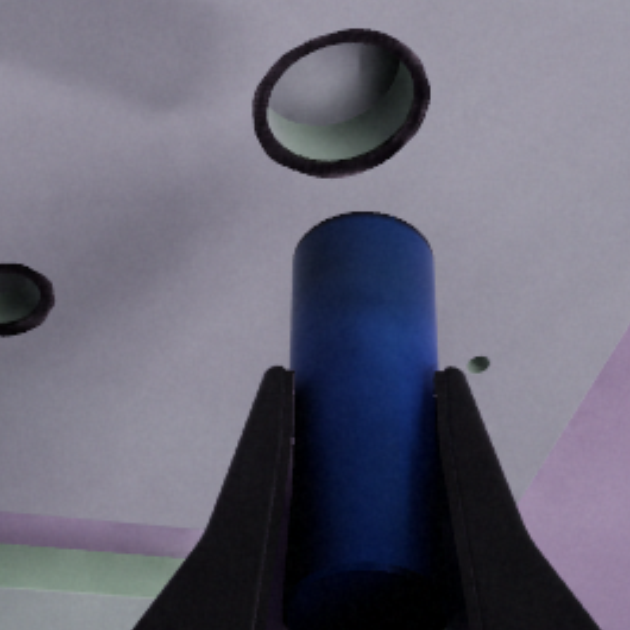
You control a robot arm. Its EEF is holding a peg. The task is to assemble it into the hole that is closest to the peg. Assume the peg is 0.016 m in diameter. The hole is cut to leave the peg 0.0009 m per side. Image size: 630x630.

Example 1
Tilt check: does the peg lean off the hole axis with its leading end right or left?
right
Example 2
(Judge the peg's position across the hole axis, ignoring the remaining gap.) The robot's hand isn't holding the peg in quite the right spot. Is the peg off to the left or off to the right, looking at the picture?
It's off to the left.
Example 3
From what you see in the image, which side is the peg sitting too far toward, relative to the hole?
The left
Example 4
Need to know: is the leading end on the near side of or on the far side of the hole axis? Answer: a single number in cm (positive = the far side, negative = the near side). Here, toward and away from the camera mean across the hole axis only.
0.23
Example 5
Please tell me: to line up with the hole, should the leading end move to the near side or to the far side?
near side
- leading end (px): (363, 261)
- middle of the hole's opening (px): (341, 105)
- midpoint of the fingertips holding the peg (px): (370, 412)
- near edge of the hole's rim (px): (322, 47)
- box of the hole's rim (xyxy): [267, 43, 414, 164]
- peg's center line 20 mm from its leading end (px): (364, 390)
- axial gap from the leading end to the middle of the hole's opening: 2.45 cm
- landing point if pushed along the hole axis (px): (320, 127)
